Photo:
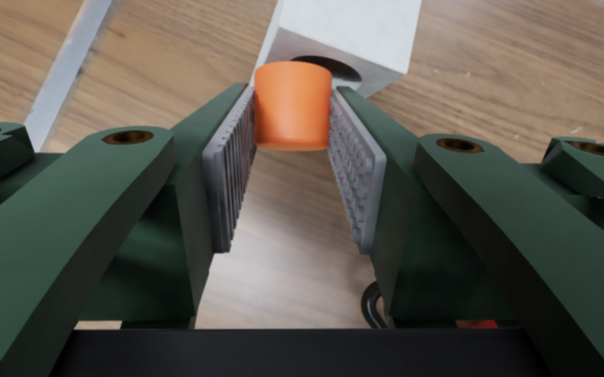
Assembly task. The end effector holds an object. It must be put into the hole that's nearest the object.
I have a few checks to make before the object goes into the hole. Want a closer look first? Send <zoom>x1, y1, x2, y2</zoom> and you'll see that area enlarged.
<zoom>200, 0, 420, 220</zoom>
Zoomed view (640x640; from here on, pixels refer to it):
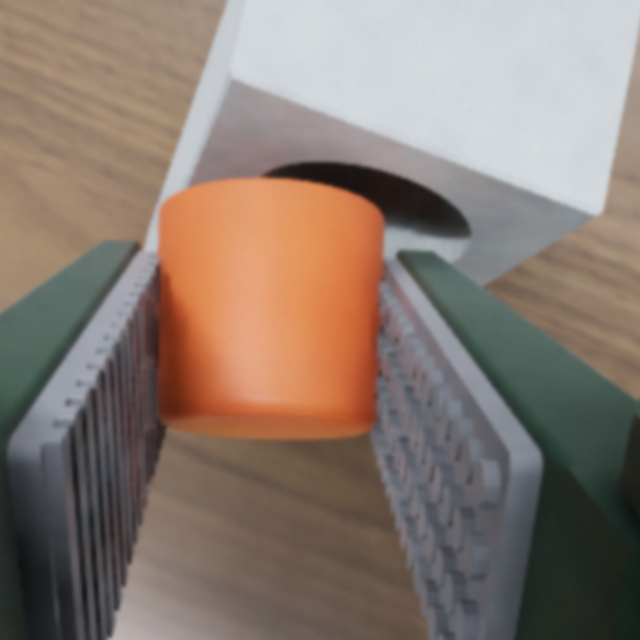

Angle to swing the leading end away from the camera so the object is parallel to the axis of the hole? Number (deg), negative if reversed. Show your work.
If it were straight, the object would be seen about 67° from end-on
It's seen about 71° from end-on
Its tail end leans 71 - 67 = 4° away from the camera, so its leading end points towards the camera
=> 4

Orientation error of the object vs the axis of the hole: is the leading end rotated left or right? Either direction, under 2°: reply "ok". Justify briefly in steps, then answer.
Leading end at [272, 220]
20 mm back along its center line: [267, 384]
If it were straight, that would be at [236, 377]
The difference has a component of 31.8 px right
At about 8.27 px/mm, that's 31.8 / 8.27 = 3.8 mm
Its tail end leans asin(3.8 / 20) = 11° that way, so its leading end points left
=> left

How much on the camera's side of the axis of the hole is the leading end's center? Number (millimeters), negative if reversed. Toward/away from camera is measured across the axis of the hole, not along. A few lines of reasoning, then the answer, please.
Leading end at [272, 220], hole at [359, 222]
Gap along the axis ≈ 3.0 mm
Pushed straight in, it lands at [277, 197]
Its miss has a component of 4.3 px towards the camera
Scale that way ≈ 3.56 px/mm
Offset = 4.3 / 3.56 = 1.2 mm
=> 1.2

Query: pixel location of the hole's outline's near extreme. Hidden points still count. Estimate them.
[377, 169]

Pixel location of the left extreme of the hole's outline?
[248, 195]

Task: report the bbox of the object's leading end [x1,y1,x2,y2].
[159, 177, 383, 255]

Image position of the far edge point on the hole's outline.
[345, 264]

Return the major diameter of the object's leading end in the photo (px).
225

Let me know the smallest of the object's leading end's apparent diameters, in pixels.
78

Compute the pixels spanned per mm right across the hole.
8.0

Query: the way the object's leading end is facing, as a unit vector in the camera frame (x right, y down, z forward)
[0.03, -1.00, -0.01]

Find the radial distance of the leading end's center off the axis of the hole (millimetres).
10.6
